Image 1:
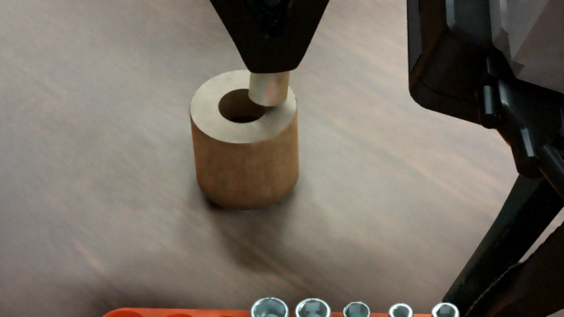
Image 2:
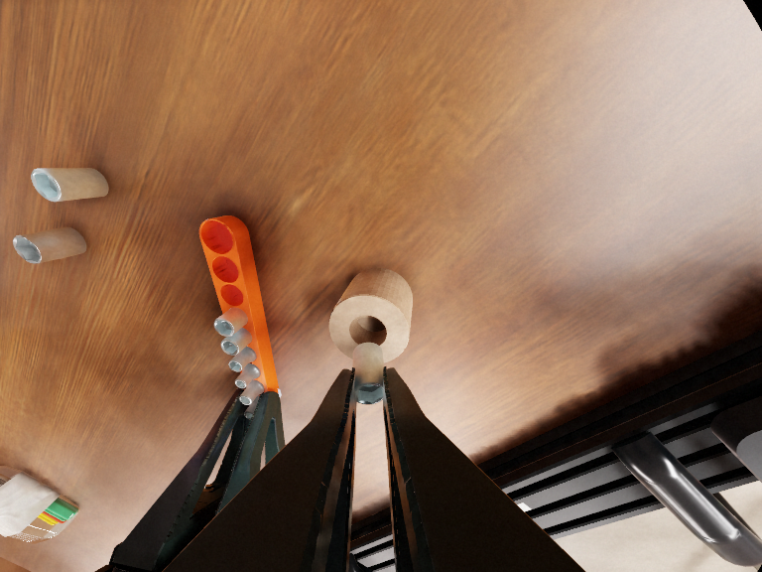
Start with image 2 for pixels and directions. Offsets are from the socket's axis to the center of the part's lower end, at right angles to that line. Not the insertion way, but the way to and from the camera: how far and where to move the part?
7.5 mm closer to the camera
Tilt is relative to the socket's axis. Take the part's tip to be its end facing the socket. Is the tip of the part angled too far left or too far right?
Too far left
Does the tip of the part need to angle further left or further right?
Further right
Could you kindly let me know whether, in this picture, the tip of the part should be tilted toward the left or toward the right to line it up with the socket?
The tip should be tilted toward the right.
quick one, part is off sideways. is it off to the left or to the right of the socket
to the right
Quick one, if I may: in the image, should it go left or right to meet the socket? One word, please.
left
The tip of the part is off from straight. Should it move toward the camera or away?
away
